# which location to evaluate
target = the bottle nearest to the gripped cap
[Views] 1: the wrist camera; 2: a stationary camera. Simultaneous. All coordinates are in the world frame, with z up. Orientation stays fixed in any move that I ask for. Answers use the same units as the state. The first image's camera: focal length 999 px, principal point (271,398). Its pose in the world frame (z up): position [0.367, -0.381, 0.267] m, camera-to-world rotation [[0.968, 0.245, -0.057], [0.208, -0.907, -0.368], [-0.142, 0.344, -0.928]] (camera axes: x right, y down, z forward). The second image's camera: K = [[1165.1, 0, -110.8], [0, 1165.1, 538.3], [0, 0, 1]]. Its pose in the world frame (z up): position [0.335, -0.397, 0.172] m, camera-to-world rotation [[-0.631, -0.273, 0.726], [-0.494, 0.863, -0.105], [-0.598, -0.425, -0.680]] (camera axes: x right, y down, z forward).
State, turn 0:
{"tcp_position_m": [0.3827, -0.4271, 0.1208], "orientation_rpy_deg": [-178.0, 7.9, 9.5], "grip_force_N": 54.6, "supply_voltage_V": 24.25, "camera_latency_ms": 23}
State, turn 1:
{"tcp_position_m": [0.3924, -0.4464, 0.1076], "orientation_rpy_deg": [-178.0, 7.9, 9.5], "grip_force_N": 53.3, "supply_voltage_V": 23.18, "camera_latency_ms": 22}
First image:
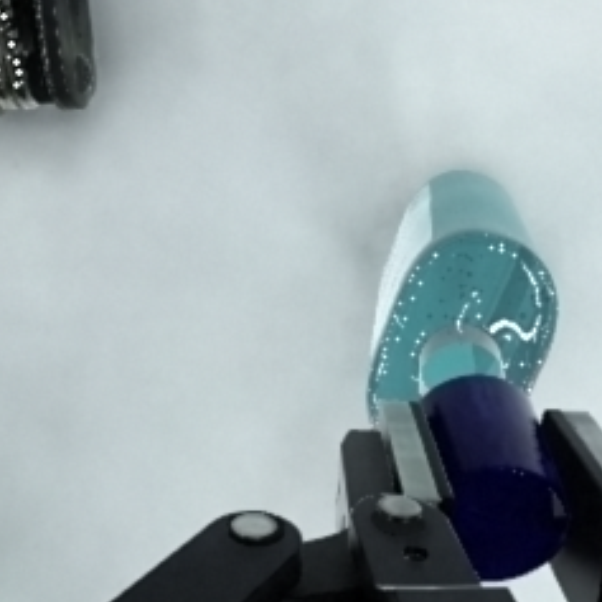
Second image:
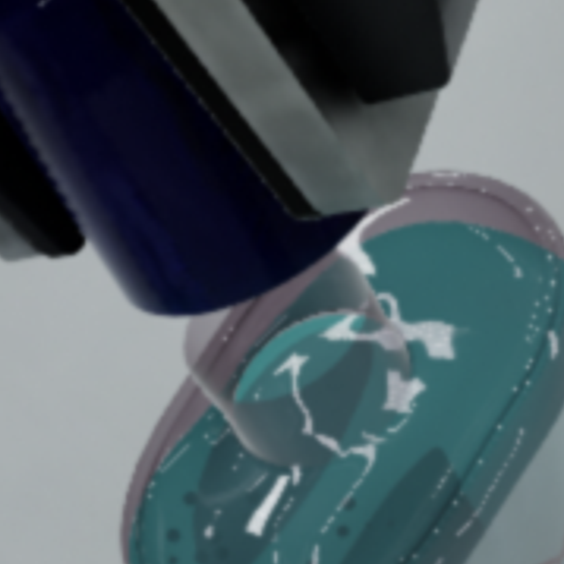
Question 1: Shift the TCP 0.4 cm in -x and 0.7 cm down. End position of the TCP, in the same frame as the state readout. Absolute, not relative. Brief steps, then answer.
Now at [0.3924, -0.4464, 0.1076]
Move by [-0.0040, 0.0000, -0.0070]
x: 0.3924 - 0.0040 = 0.3884
y: -0.4464 + 0.0000 = -0.4464
z: 0.1076 - 0.0070 = 0.1006
Final answer: [0.3884, -0.4464, 0.1006]
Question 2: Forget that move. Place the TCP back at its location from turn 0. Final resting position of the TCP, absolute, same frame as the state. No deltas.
[0.3827, -0.4271, 0.1208]
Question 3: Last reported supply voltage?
23.18 V
